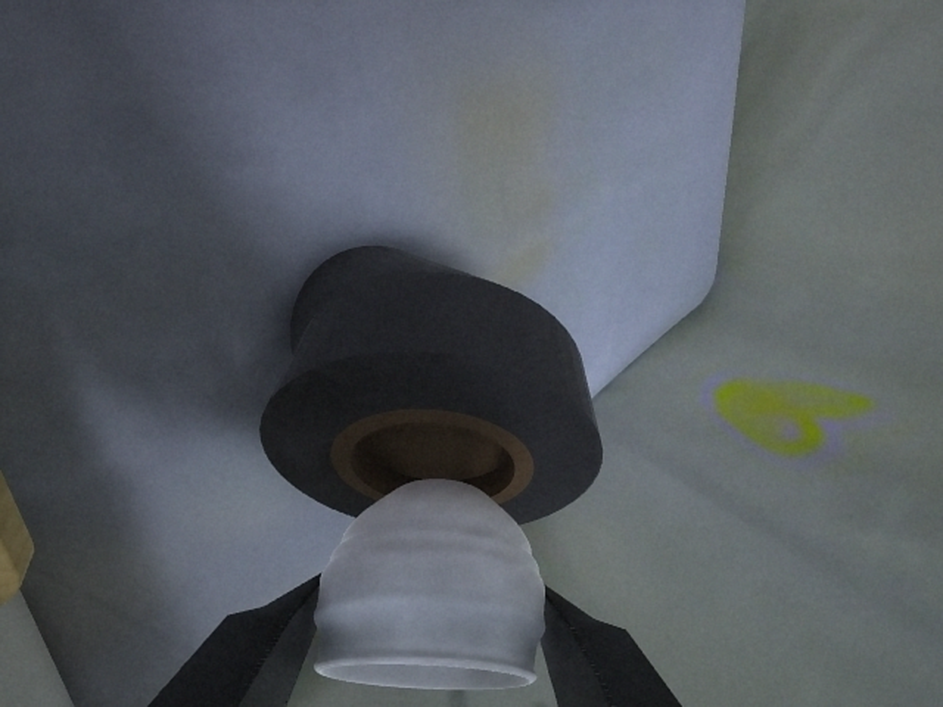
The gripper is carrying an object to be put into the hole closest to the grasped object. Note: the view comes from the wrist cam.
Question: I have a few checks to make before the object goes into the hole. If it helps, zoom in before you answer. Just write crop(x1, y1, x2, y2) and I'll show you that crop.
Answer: crop(260, 297, 670, 707)
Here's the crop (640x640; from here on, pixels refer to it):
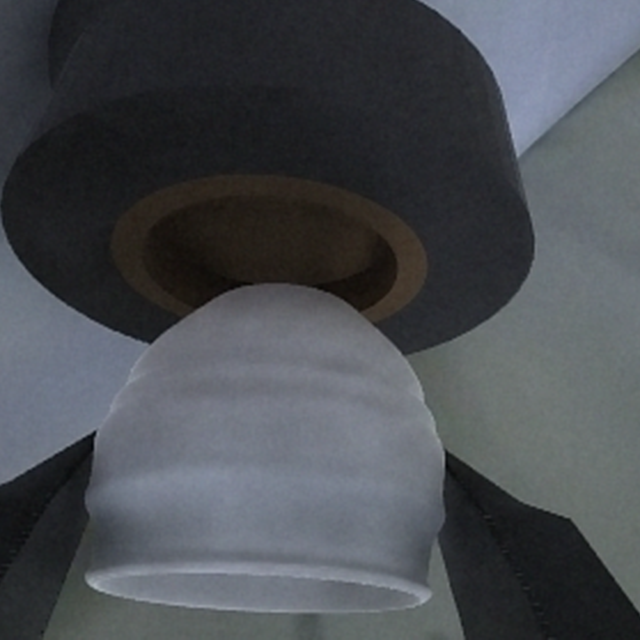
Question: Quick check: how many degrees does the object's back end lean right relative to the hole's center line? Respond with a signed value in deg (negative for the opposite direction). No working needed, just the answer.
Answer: 0
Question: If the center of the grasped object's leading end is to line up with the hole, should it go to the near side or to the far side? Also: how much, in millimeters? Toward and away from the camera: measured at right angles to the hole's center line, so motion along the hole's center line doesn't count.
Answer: Near side, 0.7 mm
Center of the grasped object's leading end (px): [283, 316]
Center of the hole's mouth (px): [270, 269]
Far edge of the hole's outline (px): [265, 324]
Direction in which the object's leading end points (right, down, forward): [0.03, -0.71, 0.71]
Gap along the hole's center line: 10.0 mm
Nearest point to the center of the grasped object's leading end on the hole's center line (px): [265, 313]
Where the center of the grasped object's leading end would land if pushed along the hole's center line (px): [287, 273]
